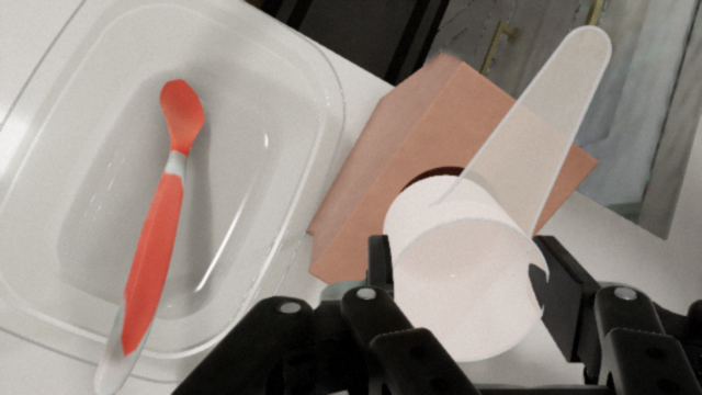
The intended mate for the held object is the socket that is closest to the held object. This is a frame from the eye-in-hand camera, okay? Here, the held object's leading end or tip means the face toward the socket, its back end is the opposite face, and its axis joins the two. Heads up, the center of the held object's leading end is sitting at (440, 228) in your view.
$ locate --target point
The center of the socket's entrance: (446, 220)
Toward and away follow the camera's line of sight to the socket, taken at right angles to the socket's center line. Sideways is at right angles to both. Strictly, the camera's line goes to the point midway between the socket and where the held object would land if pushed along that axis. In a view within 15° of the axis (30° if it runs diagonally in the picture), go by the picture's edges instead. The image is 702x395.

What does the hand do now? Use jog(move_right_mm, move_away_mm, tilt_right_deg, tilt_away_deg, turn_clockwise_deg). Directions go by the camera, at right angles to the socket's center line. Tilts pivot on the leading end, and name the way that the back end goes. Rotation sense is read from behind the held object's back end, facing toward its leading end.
jog(3.4, 6.6, 0, 0, 0)
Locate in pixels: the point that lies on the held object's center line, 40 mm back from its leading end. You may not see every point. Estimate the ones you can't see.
(462, 280)
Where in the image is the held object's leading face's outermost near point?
(418, 179)
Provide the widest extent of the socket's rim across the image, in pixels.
114 px
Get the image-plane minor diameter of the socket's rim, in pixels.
102 px
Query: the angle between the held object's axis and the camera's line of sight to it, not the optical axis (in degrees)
25 degrees
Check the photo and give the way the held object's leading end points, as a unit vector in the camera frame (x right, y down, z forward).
[0.00, -0.34, 0.94]
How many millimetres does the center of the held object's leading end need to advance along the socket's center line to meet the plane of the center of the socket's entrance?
19.5 mm
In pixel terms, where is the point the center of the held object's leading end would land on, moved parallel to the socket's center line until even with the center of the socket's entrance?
(433, 210)
